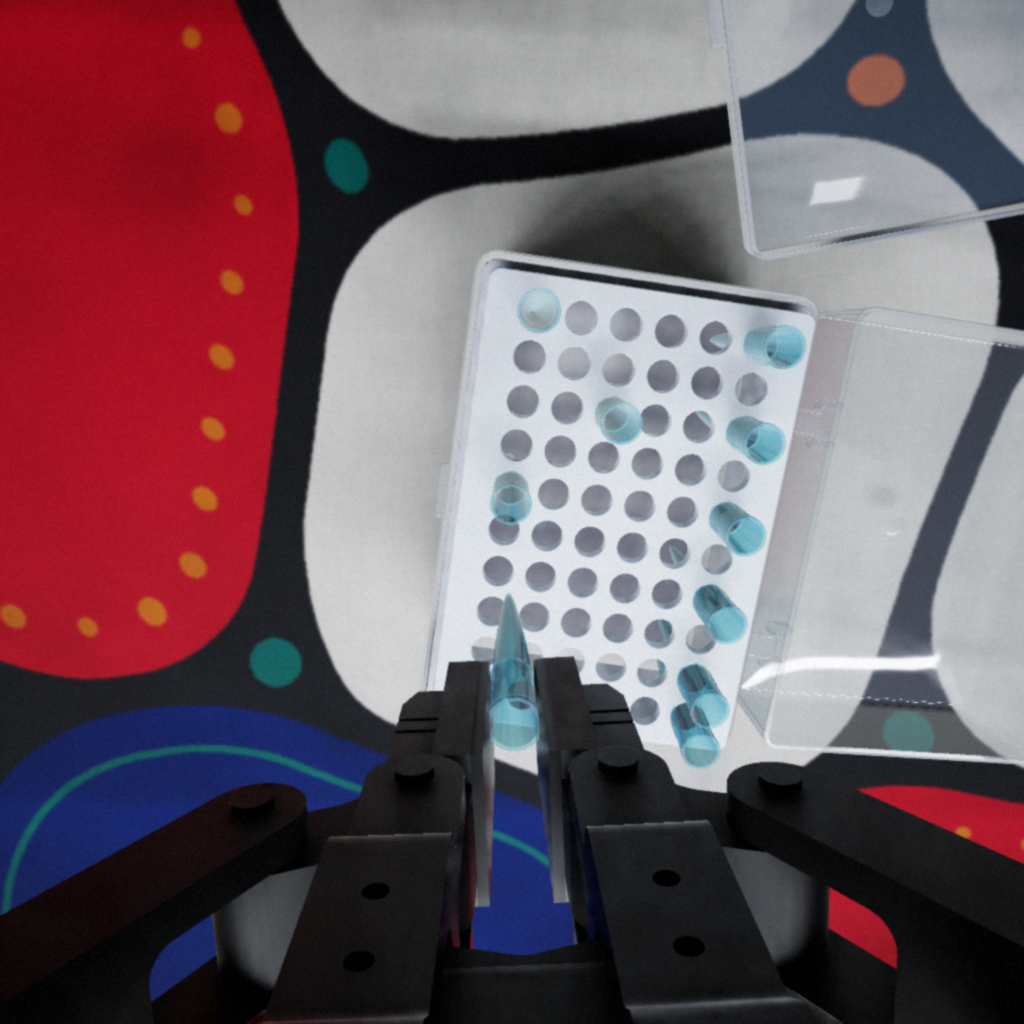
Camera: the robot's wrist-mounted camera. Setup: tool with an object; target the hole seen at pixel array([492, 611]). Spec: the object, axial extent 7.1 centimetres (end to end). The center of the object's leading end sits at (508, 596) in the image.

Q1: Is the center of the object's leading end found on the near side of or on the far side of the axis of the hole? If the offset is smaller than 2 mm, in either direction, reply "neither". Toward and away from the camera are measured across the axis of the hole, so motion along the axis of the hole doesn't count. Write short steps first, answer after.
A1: Leading end at (508, 596), hole at (492, 611)
Gap along the axis ≈ 12.2 mm
Pushed straight in, it lands at (508, 580)
Its miss has a component of 30.5 px to the near side
Scale that way ≈ 3.86 px/mm
Offset = 30.5 / 3.86 = 7.9 mm
Final answer: Near side

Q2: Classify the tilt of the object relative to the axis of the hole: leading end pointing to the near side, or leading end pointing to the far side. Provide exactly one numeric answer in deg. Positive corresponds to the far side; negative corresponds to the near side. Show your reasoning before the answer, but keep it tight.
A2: If it were straight, the object would be seen about 18° from end-on
It's seen about 16° from end-on
Its rear end leans 18 - 16 = 2° to the near side, so its leading end points to the far side
Final answer: +2
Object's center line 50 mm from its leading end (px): (512, 675)
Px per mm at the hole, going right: 4.0
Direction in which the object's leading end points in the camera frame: [-0.02, -0.19, 0.98]
